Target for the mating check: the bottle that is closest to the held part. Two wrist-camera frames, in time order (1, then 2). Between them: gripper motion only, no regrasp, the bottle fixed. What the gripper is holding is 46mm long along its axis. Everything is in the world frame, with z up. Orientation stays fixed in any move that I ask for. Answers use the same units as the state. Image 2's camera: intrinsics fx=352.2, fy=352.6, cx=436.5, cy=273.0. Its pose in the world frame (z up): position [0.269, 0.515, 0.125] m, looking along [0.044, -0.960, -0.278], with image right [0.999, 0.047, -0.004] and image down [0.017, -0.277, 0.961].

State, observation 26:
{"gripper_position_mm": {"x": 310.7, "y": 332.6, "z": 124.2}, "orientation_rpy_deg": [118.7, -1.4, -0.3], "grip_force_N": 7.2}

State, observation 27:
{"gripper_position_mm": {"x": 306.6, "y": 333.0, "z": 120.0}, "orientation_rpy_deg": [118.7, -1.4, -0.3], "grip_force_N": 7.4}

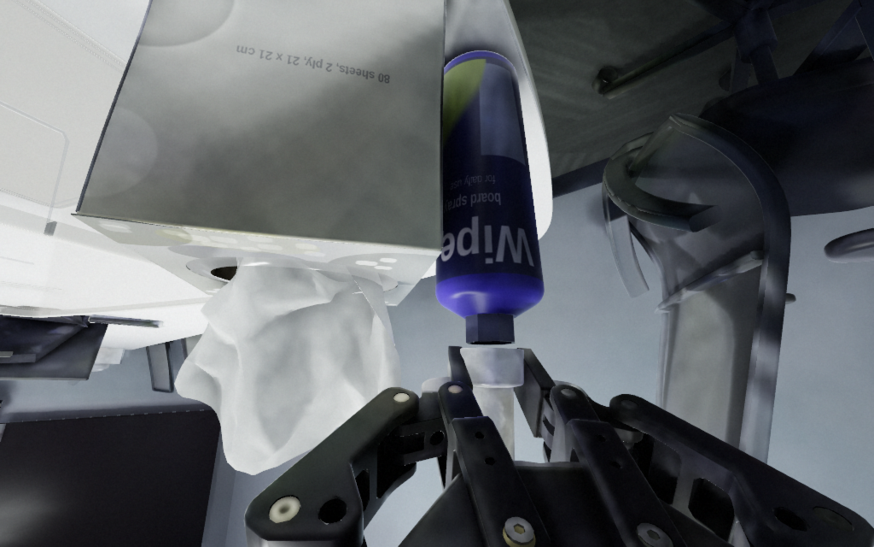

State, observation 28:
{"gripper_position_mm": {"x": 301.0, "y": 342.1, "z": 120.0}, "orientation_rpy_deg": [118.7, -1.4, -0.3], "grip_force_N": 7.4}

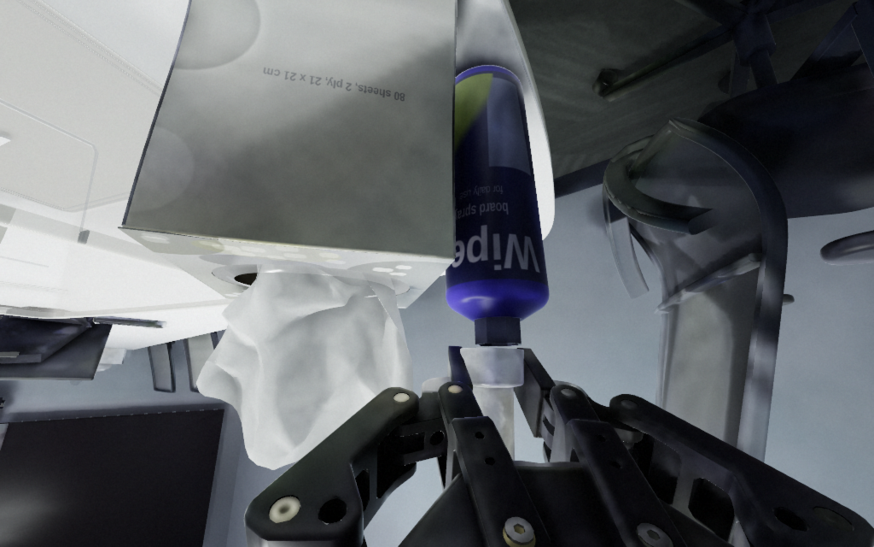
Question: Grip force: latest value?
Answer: 7.4 N
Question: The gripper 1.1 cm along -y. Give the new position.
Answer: {"x": 301.0, "y": 331.1, "z": 120.0}
